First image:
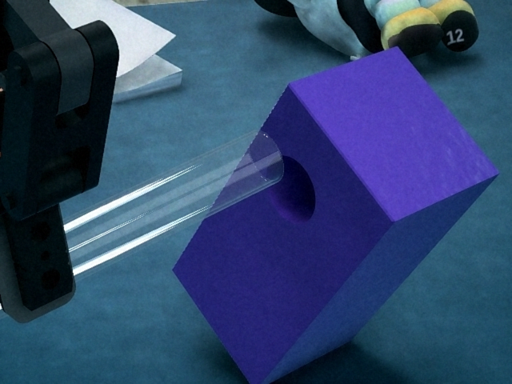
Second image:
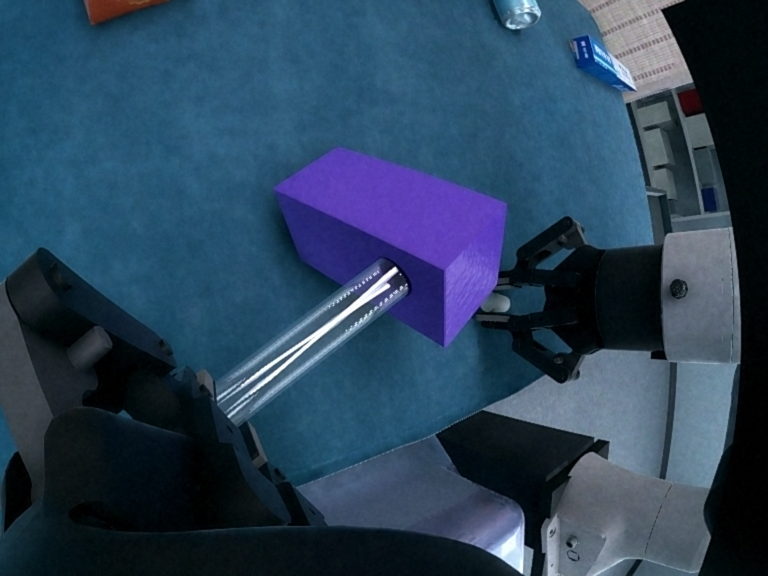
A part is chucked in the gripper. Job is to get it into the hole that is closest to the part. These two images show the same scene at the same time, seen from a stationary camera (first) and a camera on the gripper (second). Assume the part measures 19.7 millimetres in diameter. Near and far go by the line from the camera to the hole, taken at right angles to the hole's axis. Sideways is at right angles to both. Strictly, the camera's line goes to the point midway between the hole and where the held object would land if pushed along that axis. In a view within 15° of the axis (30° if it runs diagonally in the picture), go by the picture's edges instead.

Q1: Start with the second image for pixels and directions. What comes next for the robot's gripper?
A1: Tilt the part's back end 5.9° toward the bottom of the picture and 5.2° to the near side, pivoting on its leading end. Move the part 14.4 mm to the far side. Then guide it straight in.
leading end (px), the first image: (265, 156)
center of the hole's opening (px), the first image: (290, 189)
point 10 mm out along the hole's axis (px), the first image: (269, 198)
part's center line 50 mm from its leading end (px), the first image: (147, 213)
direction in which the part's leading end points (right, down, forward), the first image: [0.77, -0.38, 0.51]
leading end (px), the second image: (393, 276)
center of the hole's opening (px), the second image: (391, 276)
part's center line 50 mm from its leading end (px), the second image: (303, 345)
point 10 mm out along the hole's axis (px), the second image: (378, 289)
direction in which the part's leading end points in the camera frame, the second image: [0.74, -0.57, 0.35]
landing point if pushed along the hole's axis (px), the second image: (403, 267)
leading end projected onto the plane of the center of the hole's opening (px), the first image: (280, 150)
